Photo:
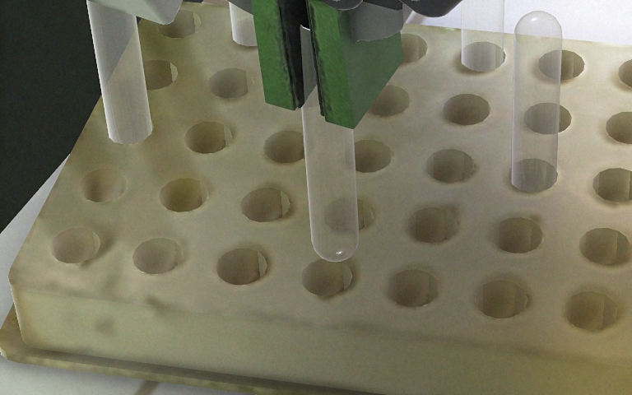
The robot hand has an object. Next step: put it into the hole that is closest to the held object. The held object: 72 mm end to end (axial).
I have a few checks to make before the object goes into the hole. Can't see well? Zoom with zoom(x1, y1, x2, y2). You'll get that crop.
zoom(210, 100, 440, 330)
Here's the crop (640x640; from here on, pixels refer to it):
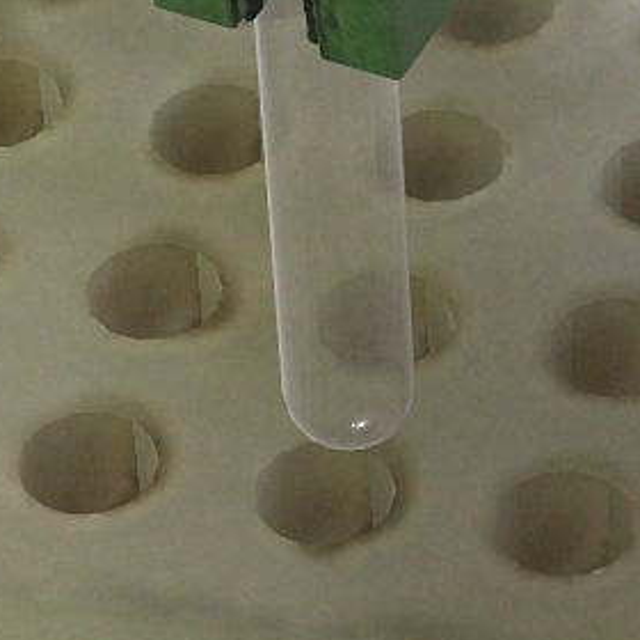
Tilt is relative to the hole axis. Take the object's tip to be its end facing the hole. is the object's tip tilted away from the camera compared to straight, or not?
no
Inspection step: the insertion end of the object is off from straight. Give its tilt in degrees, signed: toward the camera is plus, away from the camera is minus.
1.8°
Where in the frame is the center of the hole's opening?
(324, 493)
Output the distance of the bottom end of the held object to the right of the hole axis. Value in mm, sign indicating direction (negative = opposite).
3
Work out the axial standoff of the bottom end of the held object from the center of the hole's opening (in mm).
3
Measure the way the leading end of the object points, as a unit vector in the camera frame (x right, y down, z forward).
[0.05, 0.74, 0.67]
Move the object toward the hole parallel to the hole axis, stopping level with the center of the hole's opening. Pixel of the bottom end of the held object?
(352, 456)
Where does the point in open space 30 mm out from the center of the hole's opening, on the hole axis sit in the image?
(306, 241)
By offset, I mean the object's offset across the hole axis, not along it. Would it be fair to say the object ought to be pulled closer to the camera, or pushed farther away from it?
pulled
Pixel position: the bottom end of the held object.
(351, 432)
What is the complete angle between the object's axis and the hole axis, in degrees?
1.8
